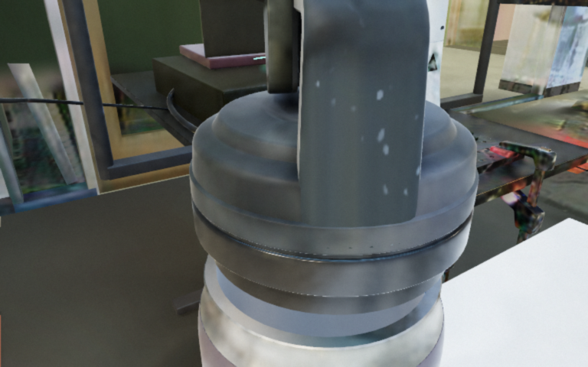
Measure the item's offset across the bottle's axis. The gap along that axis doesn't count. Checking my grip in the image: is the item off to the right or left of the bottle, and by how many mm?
Right, 1.9 mm

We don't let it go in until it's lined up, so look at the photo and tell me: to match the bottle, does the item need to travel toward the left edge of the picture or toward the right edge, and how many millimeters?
Toward the left edge, 1.9 mm

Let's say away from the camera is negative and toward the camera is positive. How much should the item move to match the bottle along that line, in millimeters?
-9.6 mm

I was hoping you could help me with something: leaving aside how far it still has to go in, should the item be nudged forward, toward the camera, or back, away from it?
back
